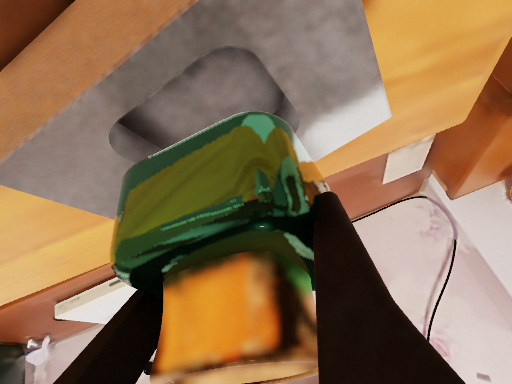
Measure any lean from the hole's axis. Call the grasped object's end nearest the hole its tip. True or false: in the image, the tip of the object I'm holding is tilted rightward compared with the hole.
True

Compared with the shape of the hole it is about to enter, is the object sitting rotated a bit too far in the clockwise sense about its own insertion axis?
Yes

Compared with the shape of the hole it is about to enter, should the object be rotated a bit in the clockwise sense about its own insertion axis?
No

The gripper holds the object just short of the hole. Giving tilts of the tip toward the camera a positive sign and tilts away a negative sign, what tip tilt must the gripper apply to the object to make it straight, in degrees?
+5.8°
